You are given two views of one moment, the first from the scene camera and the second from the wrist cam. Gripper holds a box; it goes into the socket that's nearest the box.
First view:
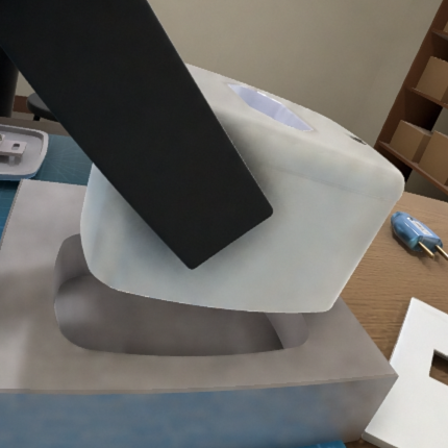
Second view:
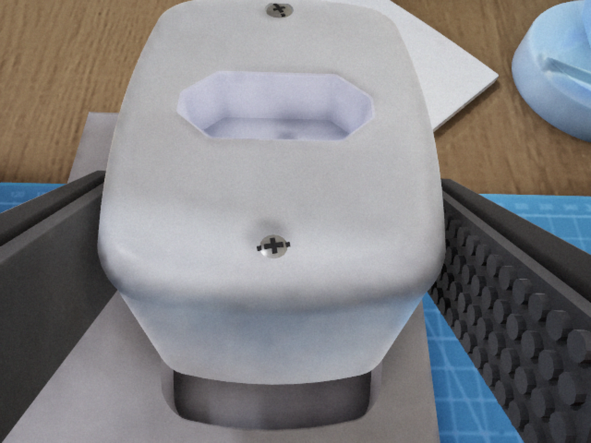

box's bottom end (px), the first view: [206, 248]
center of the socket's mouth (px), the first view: [179, 286]
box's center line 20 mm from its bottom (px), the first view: [229, 191]
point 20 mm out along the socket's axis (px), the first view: [193, 232]
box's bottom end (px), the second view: [275, 238]
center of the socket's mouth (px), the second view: [273, 279]
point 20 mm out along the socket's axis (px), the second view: [273, 247]
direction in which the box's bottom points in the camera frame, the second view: [-0.04, 0.58, 0.82]
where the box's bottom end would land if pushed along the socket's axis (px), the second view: [275, 262]
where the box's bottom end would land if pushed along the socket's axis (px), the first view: [195, 288]

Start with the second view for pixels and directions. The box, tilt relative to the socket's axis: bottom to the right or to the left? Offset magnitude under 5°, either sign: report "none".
none

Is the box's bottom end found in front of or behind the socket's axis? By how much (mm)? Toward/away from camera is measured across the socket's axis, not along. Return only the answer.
5.4 mm behind

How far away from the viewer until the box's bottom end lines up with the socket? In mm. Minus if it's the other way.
-5.4

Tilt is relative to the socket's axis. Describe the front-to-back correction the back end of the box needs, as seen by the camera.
Leaning toward the camera
